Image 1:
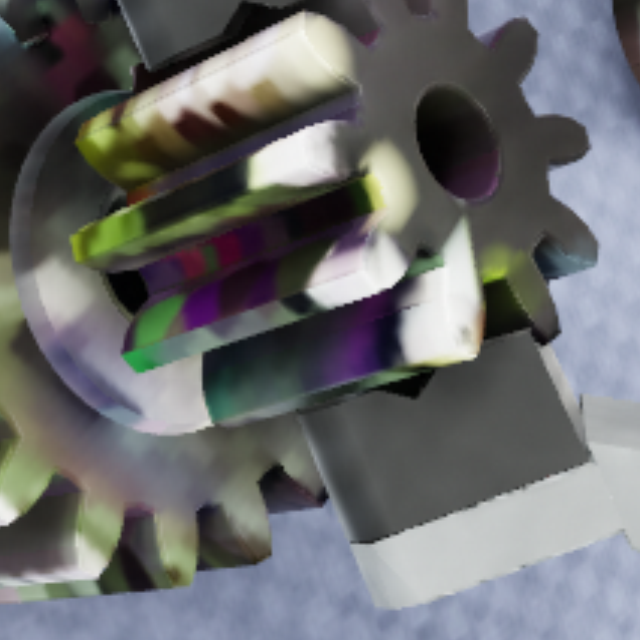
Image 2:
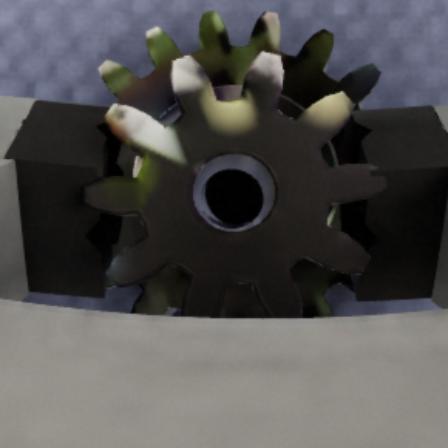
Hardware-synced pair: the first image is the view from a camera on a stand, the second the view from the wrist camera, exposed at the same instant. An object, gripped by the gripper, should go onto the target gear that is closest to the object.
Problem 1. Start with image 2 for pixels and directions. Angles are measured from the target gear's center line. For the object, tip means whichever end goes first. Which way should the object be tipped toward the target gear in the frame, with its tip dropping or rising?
dropping
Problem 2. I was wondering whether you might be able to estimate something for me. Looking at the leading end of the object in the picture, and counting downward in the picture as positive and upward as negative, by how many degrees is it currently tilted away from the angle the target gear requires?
-1.6°
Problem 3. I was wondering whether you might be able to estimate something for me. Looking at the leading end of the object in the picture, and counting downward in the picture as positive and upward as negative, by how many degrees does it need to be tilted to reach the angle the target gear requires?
+1.6°
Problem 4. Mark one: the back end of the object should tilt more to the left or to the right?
left
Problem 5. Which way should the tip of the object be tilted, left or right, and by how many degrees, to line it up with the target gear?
Right, 3.1 degrees
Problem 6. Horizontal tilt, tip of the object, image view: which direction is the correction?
Right
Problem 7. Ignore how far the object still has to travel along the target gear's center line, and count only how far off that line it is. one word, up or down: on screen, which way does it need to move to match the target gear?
up
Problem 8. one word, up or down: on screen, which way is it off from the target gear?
down
